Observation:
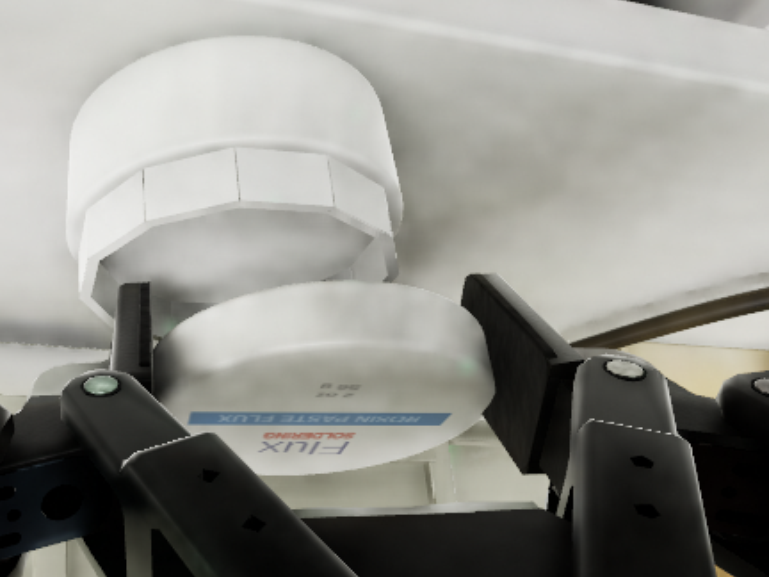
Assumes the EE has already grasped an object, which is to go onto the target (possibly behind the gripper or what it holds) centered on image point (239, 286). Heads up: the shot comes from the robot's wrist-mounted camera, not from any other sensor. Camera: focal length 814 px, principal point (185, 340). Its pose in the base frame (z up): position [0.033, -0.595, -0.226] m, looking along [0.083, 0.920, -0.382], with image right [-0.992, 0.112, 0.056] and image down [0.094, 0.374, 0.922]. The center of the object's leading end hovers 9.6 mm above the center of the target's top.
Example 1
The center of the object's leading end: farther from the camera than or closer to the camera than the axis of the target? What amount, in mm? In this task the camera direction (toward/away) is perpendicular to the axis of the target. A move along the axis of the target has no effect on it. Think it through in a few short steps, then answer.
Leading end at (310, 362), target at (239, 286)
Gap along the axis ≈ 9.6 mm
Pushed straight on, it lands at (305, 317)
Its miss has a component of 38.0 px farther from the camera
Scale that way ≈ 2.2 px/mm
Offset = 38.0 / 2.2 = 17.3 mm
Final answer: Farther, 17.3 mm

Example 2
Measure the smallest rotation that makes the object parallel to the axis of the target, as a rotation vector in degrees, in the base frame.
[-5, 0, 0]

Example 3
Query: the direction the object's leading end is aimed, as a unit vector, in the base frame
[-0.01, 0.08, -1.00]

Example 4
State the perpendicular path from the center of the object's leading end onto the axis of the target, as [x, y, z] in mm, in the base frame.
[12.3, -16.9, 0.0]

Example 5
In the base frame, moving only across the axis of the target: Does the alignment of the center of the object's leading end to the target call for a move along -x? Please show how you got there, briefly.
Move right ≈ -11.7 mm, along [-1.00, -0.03, 0.00]
Move farther from the camera ≈ -17.3 mm, along [-0.03, 1.00, 0.00]
x: -11.7 × -1.0 + -17.3 × -0.03 = 12.2 mm
Final answer: No

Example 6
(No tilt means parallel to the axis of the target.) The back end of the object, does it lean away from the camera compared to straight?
No

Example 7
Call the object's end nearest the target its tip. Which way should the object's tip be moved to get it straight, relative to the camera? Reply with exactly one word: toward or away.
toward

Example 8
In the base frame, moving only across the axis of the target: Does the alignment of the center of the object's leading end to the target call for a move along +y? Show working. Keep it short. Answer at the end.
Move right ≈ -11.7 mm, along [-1.00, -0.03, 0.00]
Move farther from the camera ≈ -17.3 mm, along [-0.03, 1.00, 0.00]
y: -11.7 × -0.03 + -17.3 × 1.0 = -16.9 mm
Final answer: No

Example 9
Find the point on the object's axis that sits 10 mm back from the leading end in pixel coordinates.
(316, 410)

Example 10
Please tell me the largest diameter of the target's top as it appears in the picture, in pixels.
320 px

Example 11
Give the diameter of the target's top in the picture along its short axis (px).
142 px

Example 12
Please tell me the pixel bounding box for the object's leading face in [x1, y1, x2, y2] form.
[145, 276, 482, 423]

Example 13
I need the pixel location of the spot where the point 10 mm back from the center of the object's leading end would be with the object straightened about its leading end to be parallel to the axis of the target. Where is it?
(316, 412)

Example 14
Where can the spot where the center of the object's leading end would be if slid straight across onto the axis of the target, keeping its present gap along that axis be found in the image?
(243, 335)
